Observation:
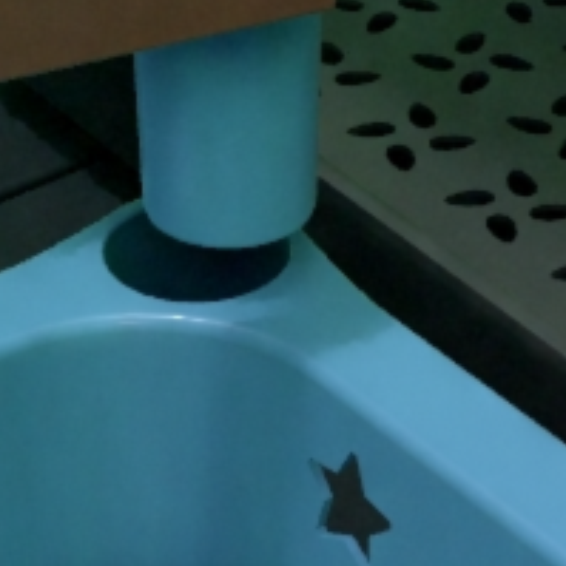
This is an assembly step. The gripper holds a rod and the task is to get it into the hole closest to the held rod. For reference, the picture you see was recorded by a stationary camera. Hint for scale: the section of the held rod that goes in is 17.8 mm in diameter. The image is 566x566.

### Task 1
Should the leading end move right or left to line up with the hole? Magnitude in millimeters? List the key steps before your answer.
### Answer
Leading end at (230, 209), hole at (196, 247)
Gap along the axis ≈ 5.7 mm
Pushed straight in, it lands at (230, 256)
Its miss has a component of 33.9 px right
Scale that way ≈ 9.68 px/mm
Offset = 33.9 / 9.68 = 3.5 mm
Answer: 3.5 mm left
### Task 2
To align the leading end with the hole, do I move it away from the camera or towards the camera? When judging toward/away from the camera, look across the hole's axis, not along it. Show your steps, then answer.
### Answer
Leading end at (230, 209), hole at (196, 247)
Gap along the axis ≈ 5.7 mm
Pushed straight in, it lands at (230, 256)
Its miss has a component of 9.8 px towards the camera
Scale that way ≈ 5.39 px/mm
Offset = 9.8 / 5.39 = 1.8 mm
Answer: Away
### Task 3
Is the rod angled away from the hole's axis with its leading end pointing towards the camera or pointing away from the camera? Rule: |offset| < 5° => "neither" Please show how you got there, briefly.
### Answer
Leading end at (230, 209)
10 mm back along its center line: (228, 123)
If it were straight, that would be at (228, 124)
The difference has a component of 0.9 px away from the camera
At about 5.22 px/mm, that's 0.9 / 5.22 = 0.2 mm
Its top leans asin(0.2 / 10) = 1° that way, so its leading end points towards the camera
Answer: neither
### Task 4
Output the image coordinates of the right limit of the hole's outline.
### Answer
(290, 245)
